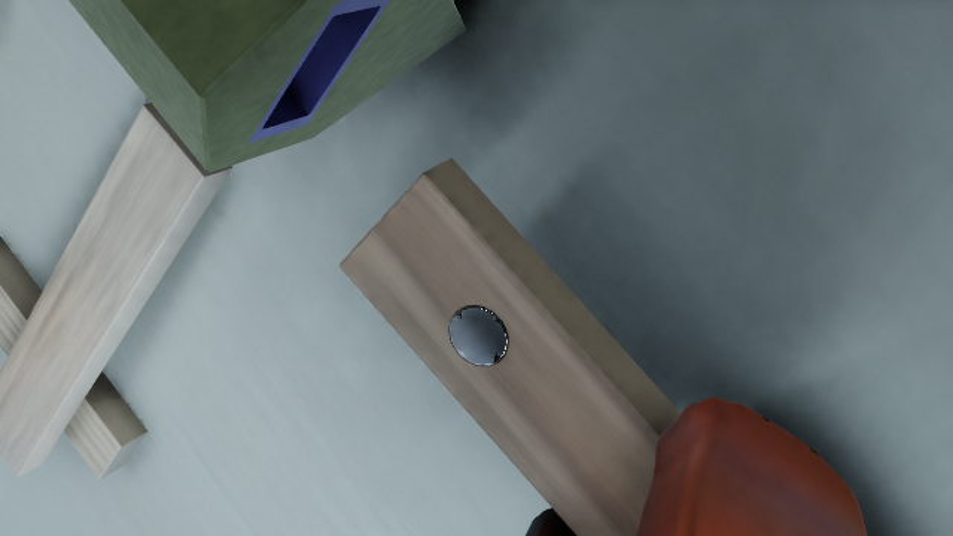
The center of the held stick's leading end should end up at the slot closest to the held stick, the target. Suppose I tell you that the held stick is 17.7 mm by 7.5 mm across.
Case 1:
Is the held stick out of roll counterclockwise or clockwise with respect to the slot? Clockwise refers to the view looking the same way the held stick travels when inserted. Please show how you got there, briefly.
Across its leading end, its midline runs from [351, 255] to [437, 163]
Matched to the slot, that would run from [356, 252] to [433, 166]
So it's rolled about 7° clockwise
So: clockwise
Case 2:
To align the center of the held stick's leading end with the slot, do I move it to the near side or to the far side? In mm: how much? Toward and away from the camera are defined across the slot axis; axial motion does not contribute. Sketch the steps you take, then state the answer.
Leading end at [393, 211], slot at [319, 69]
Gap along the axis ≈ 16.8 mm
Pushed straight in, it lands at [305, 106]
Its miss has a component of 20.0 px to the far side
Scale that way ≈ 3.13 px/mm
Offset = 20.0 / 3.13 = 6.4 mm
So: near side, 6.4 mm
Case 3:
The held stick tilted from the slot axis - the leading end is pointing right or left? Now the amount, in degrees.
left, 2°
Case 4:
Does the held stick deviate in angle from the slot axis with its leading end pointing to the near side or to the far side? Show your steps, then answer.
If it were straight, the held stick would be seen about 76° from end-on
It's seen about 82° from end-on
Its back end leans 82 - 76 = 6° to the far side, so its leading end points to the near side
So: near side
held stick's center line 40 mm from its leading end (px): [621, 466]
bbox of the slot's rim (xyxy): [260, 5, 382, 130]
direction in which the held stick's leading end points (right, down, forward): [-0.67, -0.75, 0.05]
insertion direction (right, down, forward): [-0.64, -0.76, 0.16]
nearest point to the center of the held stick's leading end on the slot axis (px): [411, 177]
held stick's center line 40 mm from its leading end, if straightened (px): [615, 476]
